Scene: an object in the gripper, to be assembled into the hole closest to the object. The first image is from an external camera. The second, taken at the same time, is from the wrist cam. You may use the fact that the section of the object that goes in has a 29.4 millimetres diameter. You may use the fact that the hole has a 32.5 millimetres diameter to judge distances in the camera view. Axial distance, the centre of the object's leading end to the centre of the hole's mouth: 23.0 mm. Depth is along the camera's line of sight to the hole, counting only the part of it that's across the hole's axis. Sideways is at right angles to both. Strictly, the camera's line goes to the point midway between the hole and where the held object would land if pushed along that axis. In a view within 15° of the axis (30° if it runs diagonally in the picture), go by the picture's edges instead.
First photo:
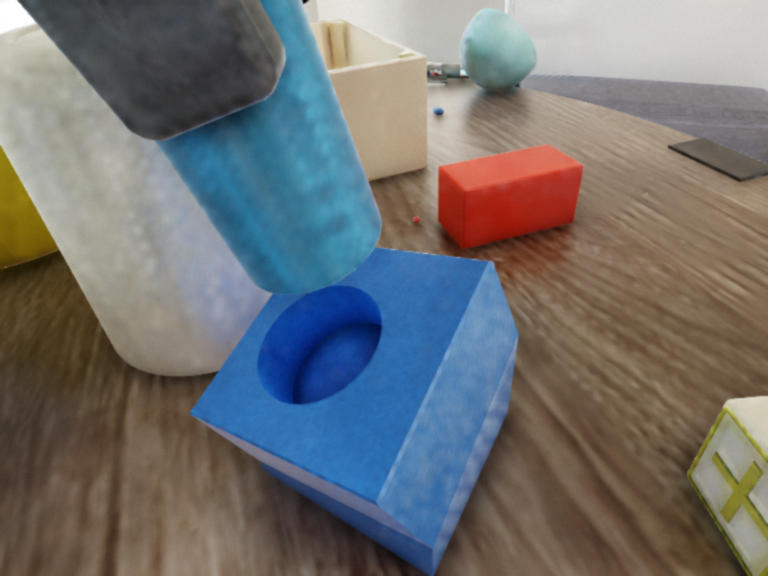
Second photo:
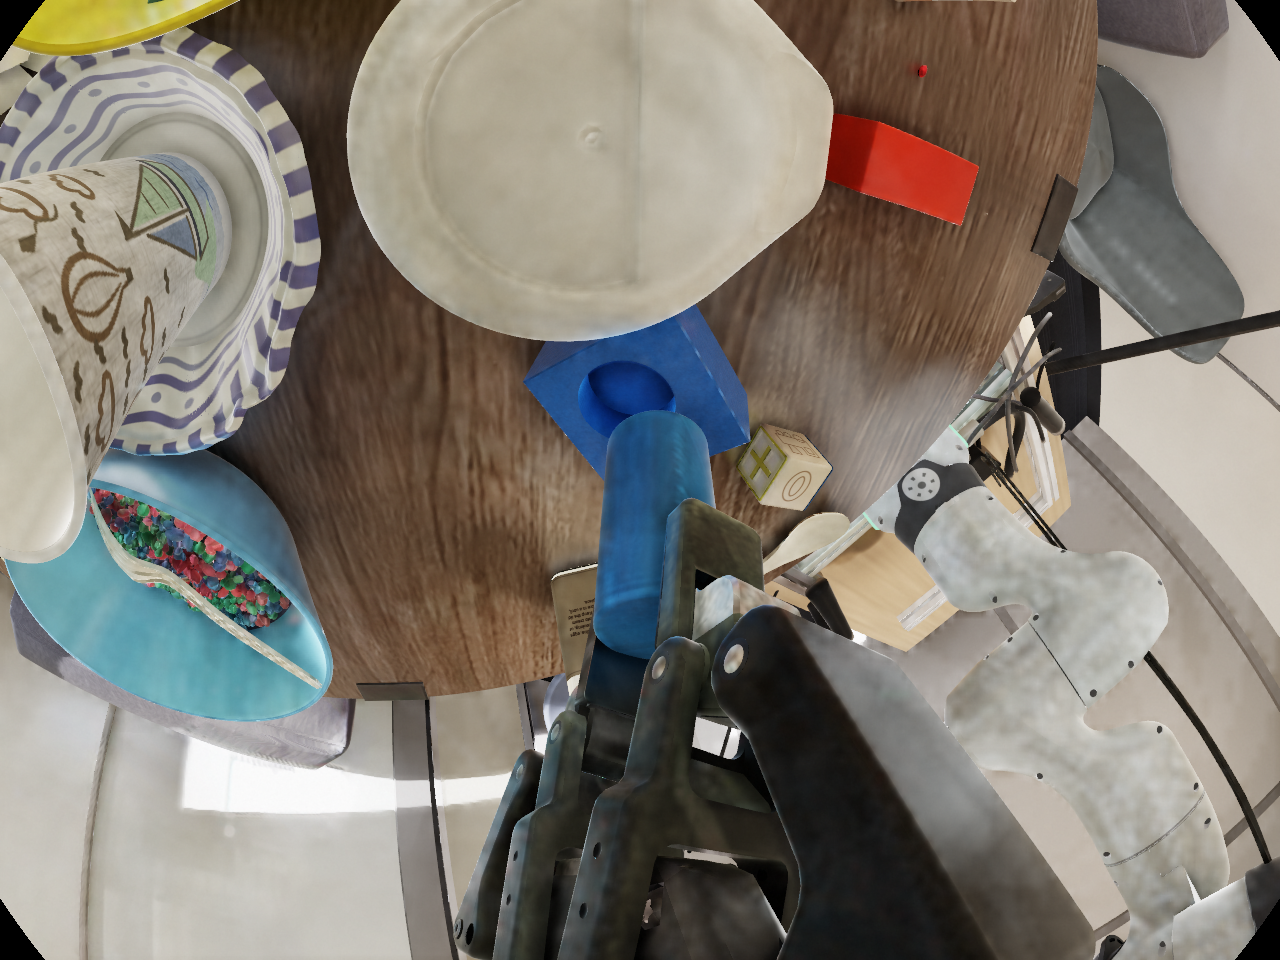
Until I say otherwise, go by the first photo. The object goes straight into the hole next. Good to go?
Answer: No. Swing the object's rear end 6° left, pivoting on its leading end. Move the object 1.26 cm left. Then push it straight in.
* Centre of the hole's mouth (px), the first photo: (317, 340)
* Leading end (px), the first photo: (314, 242)
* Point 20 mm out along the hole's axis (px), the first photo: (272, 288)
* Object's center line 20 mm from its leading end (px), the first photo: (271, 160)
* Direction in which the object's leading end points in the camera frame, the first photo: [0.28, 0.66, 0.70]
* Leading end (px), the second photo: (657, 449)
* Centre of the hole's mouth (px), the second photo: (626, 403)
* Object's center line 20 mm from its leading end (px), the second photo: (658, 498)
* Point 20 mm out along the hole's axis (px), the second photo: (616, 440)
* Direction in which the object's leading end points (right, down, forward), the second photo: [0.01, -0.69, 0.72]
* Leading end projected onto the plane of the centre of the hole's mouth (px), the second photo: (664, 405)
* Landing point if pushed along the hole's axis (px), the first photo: (360, 307)
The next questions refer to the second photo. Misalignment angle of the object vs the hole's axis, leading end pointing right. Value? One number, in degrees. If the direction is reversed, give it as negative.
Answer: -6
